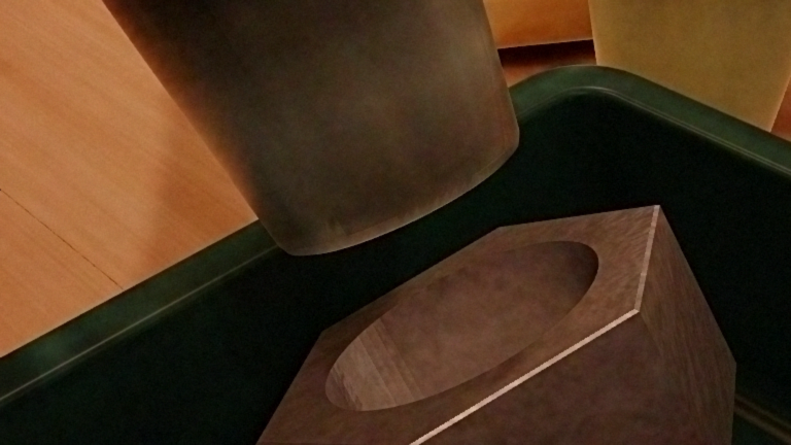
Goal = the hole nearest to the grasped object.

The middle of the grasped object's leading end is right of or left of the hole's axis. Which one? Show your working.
Leading end at (403, 197), hole at (459, 321)
Gap along the axis ≈ 31.3 mm
Pushed straight in, it lands at (469, 320)
Its miss has a component of 9.0 px right
Scale that way ≈ 4.61 px/mm
Offset = 9.0 / 4.61 = 2.0 mm
Final answer: right
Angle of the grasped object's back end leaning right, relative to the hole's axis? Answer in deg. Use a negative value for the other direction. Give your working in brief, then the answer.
Leading end at (403, 197)
30 mm back along its center line: (341, 69)
If it were straight, that would be at (336, 72)
The difference has a component of 6.2 px right
At about 4.85 px/mm, that's 6.2 / 4.85 = 1.3 mm
Its back end leans asin(1.3 / 30) = 2° that way, so its leading end points left
Final answer: 2
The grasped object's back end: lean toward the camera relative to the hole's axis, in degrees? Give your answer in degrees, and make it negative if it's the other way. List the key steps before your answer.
If it were straight, the grasped object would be seen about 75° from end-on
It's seen about 78° from end-on
Its back end leans 78 - 75 = 3° away from the camera, so its leading end points toward the camera
Final answer: -3
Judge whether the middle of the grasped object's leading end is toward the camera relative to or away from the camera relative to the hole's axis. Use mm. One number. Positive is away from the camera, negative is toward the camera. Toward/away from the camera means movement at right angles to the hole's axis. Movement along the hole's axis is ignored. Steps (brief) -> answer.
Leading end at (403, 197), hole at (459, 321)
Gap along the axis ≈ 31.3 mm
Pushed straight in, it lands at (469, 320)
Its miss has a component of 3.8 px toward the camera
Scale that way ≈ 1.57 px/mm
Offset = 3.8 / 1.57 = 2.4 mm
Final answer: -2.4
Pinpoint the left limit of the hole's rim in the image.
(325, 393)
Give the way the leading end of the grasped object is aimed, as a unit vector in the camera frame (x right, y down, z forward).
[0.43, 0.88, 0.22]
